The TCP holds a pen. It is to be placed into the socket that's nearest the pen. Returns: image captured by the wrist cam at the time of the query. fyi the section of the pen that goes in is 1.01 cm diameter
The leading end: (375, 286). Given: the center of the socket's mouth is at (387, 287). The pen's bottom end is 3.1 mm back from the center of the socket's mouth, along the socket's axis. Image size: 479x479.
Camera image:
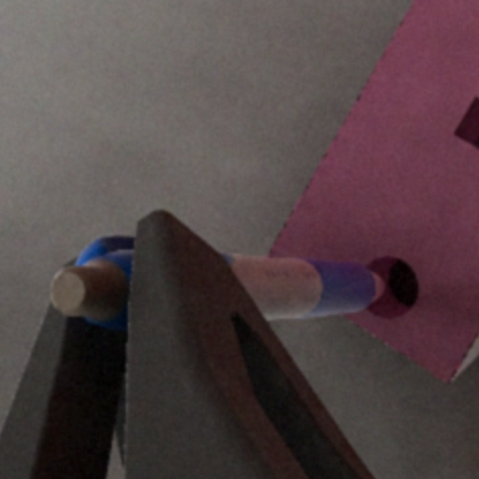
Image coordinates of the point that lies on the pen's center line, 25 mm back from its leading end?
(347, 286)
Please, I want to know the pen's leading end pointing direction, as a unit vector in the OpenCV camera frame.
[0.30, 0.09, 0.95]
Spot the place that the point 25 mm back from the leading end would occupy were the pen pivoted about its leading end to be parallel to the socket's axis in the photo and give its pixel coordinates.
(350, 292)
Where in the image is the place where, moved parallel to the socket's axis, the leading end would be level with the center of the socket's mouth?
(378, 286)
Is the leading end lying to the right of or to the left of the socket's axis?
left
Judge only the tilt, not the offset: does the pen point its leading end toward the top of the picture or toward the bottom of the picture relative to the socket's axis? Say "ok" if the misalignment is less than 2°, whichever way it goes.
down
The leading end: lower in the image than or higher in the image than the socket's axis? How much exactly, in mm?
0.3 mm higher
